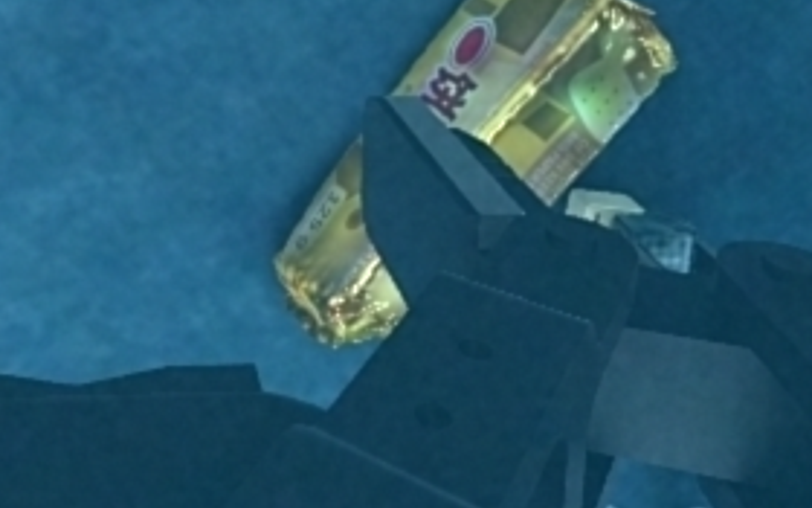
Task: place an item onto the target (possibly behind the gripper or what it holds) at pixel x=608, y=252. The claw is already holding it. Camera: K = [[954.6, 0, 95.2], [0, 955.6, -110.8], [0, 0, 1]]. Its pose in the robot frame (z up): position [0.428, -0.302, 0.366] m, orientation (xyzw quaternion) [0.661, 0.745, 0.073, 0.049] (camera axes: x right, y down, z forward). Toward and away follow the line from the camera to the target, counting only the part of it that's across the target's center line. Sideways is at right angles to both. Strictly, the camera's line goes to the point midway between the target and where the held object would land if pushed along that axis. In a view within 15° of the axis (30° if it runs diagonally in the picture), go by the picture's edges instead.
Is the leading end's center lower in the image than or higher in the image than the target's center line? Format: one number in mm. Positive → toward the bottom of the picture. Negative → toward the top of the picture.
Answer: -10.1
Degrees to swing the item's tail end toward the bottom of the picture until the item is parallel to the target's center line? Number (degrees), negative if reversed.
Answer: -1
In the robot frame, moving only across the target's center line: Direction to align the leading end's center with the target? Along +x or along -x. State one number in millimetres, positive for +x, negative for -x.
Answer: 3.9
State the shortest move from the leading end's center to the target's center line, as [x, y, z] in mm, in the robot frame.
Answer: [3.9, -11.7, 0.0]
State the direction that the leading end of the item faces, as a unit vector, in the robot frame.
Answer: [0.00, 0.02, -1.00]
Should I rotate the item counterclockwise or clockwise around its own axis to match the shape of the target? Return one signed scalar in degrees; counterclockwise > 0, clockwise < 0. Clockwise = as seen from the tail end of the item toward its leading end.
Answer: -10
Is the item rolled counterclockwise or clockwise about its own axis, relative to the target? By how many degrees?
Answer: Counterclockwise, 10°
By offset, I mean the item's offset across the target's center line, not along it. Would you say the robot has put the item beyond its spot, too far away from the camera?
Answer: Yes
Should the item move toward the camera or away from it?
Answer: toward
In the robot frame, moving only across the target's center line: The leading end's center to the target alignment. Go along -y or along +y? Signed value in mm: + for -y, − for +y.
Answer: 11.7
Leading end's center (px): (641, 249)
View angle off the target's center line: 41°
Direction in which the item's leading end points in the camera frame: [-0.01, -0.18, 0.98]
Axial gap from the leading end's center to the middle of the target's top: 2.7 mm
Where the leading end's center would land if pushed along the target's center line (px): (637, 246)
